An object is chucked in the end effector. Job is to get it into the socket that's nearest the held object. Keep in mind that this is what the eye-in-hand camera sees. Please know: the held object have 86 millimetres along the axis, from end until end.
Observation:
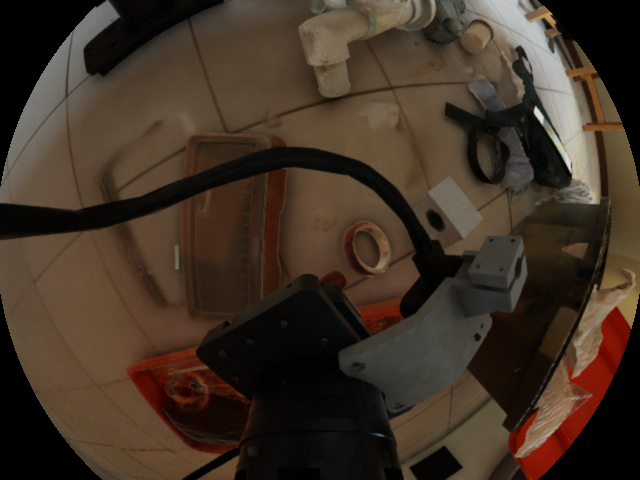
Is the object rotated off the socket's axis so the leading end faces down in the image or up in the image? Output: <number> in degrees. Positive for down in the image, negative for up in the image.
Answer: -5

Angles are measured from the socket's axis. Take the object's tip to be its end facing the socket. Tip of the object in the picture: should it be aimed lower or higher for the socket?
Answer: lower

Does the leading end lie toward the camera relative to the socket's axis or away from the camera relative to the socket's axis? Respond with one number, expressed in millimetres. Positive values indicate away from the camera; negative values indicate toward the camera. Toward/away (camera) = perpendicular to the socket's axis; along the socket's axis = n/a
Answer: 0
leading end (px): (343, 275)
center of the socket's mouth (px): (435, 220)
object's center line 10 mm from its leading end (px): (333, 282)
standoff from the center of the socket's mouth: 101 mm
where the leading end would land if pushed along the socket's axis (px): (428, 212)
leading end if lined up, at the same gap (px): (350, 285)
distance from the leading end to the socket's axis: 10 mm
